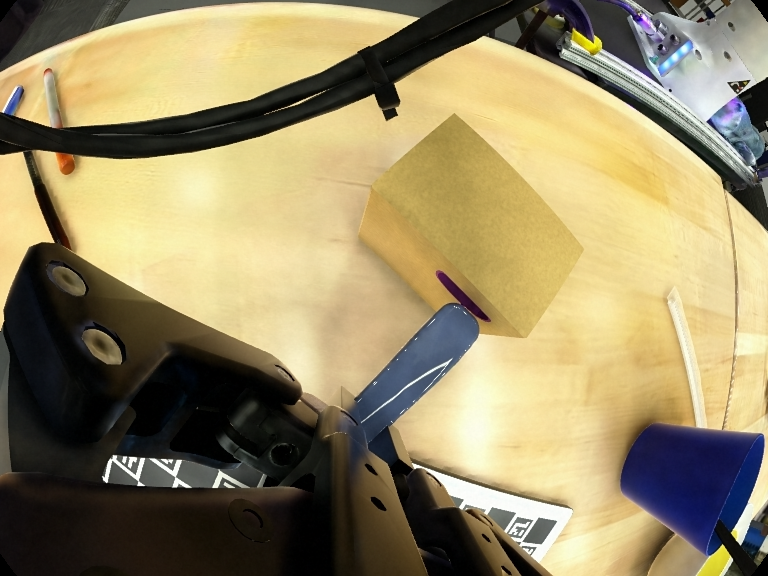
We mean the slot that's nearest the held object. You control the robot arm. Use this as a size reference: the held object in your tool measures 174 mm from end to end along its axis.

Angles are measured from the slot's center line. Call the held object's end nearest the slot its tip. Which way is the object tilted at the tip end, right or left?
Right
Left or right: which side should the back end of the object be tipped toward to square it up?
Right
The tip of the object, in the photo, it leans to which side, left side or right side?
right
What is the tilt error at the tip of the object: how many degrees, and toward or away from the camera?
10° toward the camera
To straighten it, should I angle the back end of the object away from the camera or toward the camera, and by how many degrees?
Toward the camera, 10 degrees
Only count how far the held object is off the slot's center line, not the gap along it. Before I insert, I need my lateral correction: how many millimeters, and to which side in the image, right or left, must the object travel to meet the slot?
5 mm, left
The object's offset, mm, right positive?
5 mm
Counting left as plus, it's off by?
-5 mm
